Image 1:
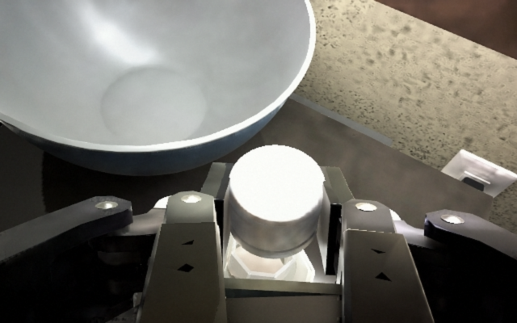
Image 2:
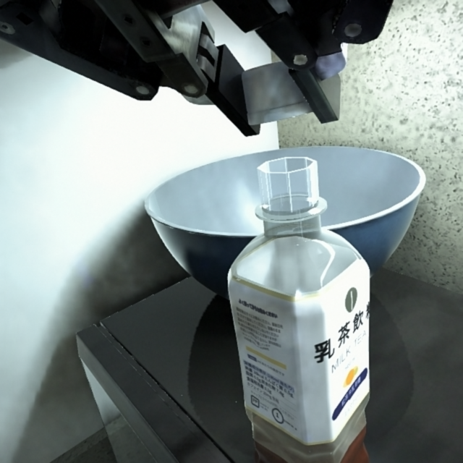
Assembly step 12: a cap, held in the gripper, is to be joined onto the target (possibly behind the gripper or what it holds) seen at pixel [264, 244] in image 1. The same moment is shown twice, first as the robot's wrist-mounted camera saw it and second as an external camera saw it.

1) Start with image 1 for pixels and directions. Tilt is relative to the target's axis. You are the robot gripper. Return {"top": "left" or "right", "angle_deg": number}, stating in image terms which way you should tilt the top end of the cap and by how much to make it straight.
{"top": "right", "angle_deg": 7}
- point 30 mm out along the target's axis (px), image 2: (281, 94)
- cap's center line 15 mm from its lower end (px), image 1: (275, 193)
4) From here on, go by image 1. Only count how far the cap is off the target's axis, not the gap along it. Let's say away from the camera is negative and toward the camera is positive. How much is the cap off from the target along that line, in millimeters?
-2 mm
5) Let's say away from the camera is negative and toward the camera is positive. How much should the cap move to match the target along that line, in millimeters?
+2 mm
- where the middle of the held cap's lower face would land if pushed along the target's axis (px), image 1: (265, 239)
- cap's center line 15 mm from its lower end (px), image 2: (278, 80)
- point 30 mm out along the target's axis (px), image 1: (277, 209)
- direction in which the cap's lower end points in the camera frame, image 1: [-0.02, 0.59, 0.81]
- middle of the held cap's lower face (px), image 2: (285, 116)
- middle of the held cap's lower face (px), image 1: (273, 216)
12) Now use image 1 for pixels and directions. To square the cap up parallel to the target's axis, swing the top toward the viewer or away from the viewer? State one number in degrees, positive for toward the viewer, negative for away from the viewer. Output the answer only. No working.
1
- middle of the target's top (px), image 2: (286, 164)
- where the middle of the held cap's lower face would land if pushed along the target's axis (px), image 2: (288, 163)
